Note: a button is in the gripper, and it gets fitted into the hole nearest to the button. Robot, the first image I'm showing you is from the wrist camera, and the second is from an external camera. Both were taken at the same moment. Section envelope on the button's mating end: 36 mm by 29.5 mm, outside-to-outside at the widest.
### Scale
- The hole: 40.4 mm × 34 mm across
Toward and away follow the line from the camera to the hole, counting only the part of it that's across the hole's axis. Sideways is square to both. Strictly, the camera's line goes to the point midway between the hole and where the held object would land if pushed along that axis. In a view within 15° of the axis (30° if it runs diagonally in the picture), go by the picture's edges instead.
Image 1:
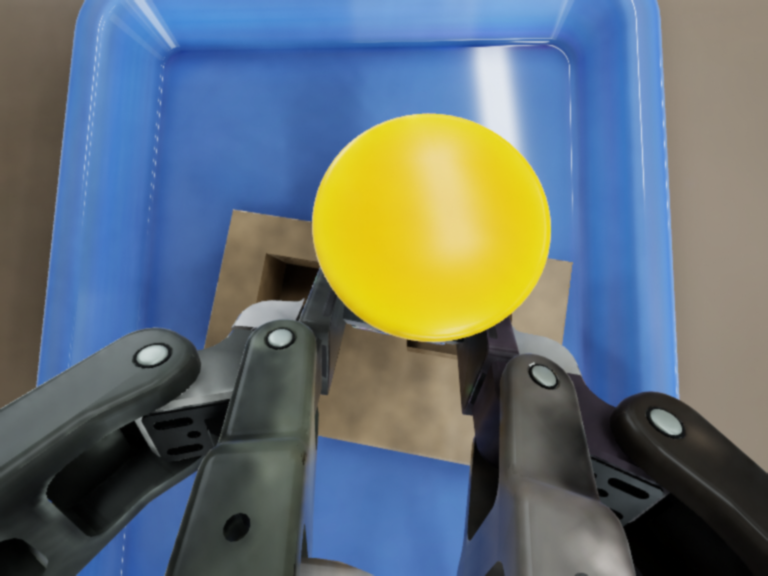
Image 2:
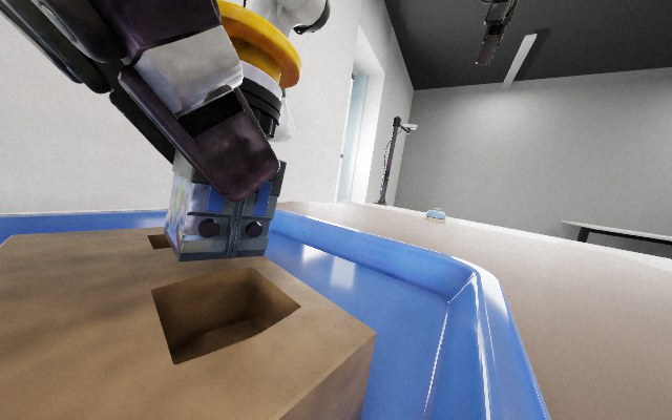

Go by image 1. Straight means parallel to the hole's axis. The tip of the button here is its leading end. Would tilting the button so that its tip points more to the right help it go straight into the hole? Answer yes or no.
yes
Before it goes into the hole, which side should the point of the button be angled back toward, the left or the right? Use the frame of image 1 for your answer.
It should be angled back toward the right.
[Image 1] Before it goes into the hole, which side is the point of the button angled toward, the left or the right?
It's angled toward the left.
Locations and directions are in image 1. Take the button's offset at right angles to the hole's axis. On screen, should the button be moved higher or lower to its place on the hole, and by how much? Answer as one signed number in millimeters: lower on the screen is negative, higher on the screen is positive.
-6 mm
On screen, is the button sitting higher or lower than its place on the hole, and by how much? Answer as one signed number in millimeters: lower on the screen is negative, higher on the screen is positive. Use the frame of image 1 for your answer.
+6 mm
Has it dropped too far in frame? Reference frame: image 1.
No
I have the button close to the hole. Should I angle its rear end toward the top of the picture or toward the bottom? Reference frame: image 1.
Bottom
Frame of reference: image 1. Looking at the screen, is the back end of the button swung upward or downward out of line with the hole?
upward
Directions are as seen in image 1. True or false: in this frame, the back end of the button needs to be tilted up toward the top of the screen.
False
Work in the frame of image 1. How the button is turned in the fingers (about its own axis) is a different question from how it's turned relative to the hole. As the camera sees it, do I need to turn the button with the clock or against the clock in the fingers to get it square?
against
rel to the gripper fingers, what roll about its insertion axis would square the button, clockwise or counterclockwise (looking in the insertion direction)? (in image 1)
counterclockwise
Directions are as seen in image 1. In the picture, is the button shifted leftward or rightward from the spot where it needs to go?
It's shifted leftward.
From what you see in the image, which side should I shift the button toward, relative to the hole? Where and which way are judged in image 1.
The right
